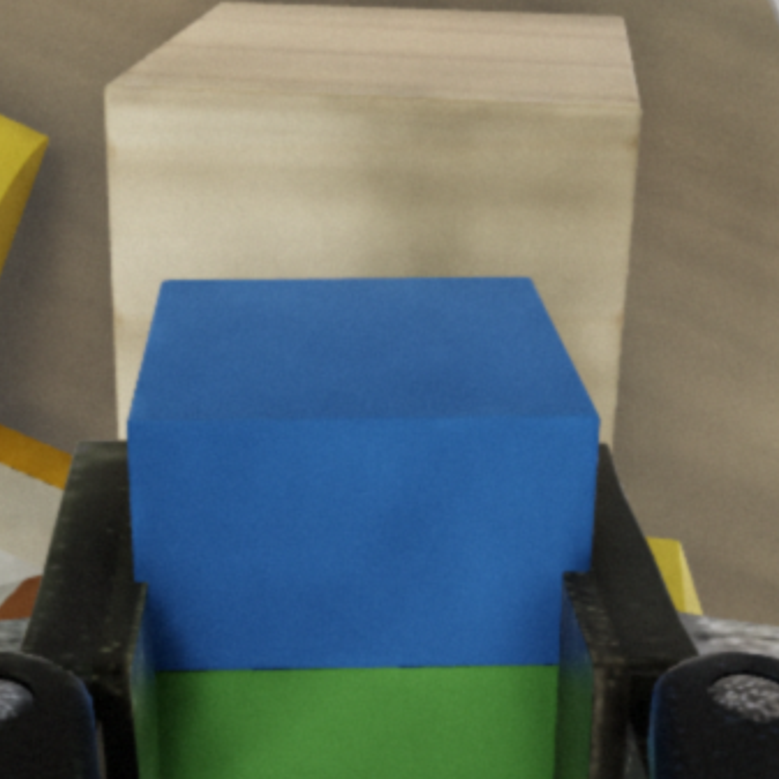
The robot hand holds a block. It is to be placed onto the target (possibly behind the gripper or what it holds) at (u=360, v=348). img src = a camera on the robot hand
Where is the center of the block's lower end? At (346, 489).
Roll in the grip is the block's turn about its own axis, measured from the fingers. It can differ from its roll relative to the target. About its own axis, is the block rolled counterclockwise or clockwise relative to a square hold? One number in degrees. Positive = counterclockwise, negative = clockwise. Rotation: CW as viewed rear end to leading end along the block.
0
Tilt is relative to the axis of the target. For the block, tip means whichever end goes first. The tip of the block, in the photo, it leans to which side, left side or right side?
left
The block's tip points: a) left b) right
a
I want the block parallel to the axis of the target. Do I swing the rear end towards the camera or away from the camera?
Away
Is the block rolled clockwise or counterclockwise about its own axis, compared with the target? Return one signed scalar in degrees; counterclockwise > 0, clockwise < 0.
1
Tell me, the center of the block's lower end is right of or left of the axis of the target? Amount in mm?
2.9 mm right
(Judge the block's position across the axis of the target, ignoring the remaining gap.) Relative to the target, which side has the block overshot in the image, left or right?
Right
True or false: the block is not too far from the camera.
False
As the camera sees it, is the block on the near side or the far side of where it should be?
the far side
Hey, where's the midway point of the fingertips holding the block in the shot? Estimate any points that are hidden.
(350, 541)
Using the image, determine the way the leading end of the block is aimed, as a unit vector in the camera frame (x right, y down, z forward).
[-0.03, -0.35, 0.94]
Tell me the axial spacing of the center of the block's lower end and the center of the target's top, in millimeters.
16.7
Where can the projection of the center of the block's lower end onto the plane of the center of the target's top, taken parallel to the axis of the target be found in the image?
(368, 416)
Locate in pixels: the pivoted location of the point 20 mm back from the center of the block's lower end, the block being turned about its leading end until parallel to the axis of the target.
(311, 600)
